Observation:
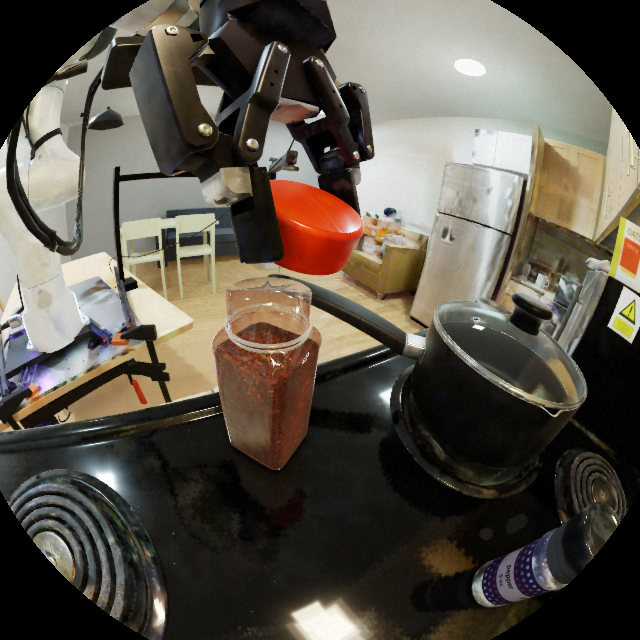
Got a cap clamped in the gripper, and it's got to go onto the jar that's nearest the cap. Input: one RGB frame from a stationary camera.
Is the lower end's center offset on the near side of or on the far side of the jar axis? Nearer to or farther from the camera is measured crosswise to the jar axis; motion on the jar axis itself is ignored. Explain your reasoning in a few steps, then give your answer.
Lower end at (297, 239), jar at (269, 290)
Gap along the axis ≈ 32.4 mm
Pushed straight on, it lands at (292, 296)
Its miss has a component of 4.9 px to the near side
Scale that way ≈ 0.69 px/mm
Offset = 4.9 / 0.69 = 7.1 mm
Answer: near side
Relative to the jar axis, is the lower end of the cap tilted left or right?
left
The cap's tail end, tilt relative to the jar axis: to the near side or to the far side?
near side
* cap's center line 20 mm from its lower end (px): (311, 205)
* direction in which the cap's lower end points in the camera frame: [-0.38, 0.62, 0.69]
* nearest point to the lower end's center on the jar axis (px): (272, 235)
